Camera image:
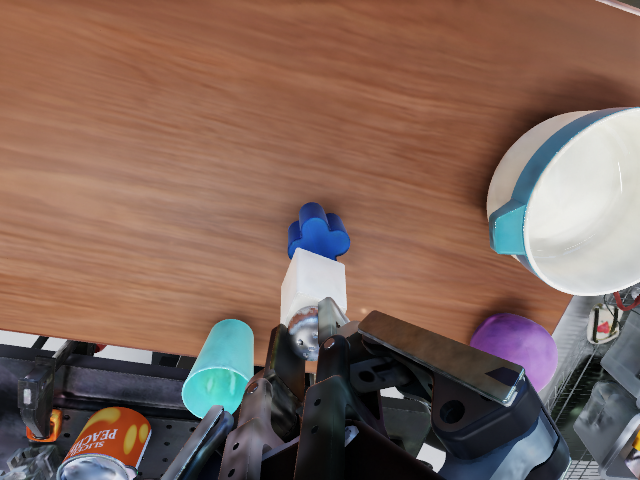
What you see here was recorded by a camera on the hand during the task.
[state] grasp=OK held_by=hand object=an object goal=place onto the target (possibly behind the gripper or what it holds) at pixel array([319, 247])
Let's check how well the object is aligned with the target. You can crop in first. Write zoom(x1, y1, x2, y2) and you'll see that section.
zoom(230, 140, 450, 360)
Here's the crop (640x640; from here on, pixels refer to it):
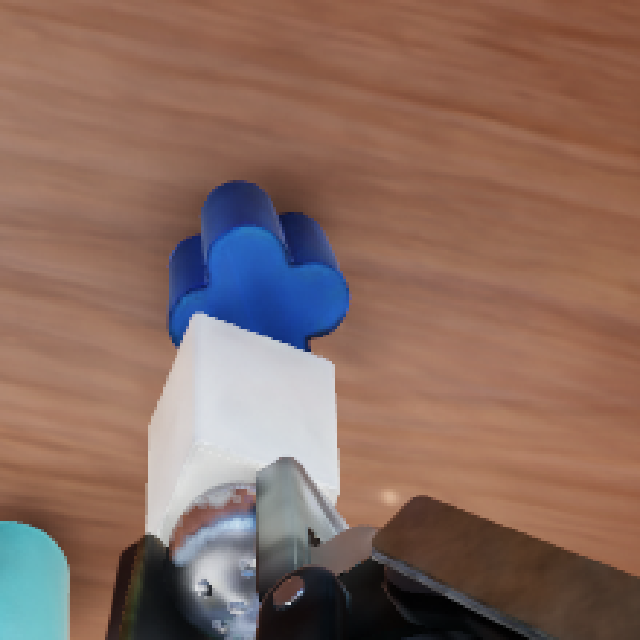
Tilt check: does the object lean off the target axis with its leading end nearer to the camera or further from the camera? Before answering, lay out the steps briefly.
Leading end at [240, 393]
50 mm back along its center line: [239, 507]
If it were straight, that would be at [257, 514]
The difference has a component of 8.9 px nearer to the camera
At about 4.57 px/mm, that's 8.9 / 4.57 = 1.9 mm
Its back end leans asin(1.9 / 50) = 2° that way, so its leading end points further from the camera
Final answer: Further
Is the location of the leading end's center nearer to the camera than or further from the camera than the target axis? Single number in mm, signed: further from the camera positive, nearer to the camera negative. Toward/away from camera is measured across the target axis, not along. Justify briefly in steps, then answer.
Leading end at [240, 393], target at [259, 313]
Gap along the axis ≈ 8.8 mm
Pushed straight on, it lands at [238, 377]
Its miss has a component of 59.5 px further from the camera
Scale that way ≈ 3.84 px/mm
Offset = 59.5 / 3.84 = 15.5 mm
Final answer: 15.5
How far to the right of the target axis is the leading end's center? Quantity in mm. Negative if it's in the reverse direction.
-7.5
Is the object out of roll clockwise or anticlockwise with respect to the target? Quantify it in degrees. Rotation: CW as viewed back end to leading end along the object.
Anticlockwise, 11°
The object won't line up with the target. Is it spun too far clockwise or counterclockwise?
It's spun 11° too far counterclockwise.
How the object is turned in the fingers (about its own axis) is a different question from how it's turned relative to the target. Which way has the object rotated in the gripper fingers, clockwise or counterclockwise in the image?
Counterclockwise
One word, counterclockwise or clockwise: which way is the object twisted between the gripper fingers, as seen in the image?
counterclockwise
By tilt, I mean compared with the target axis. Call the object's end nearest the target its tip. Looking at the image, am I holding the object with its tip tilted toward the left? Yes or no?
No
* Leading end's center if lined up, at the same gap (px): [262, 327]
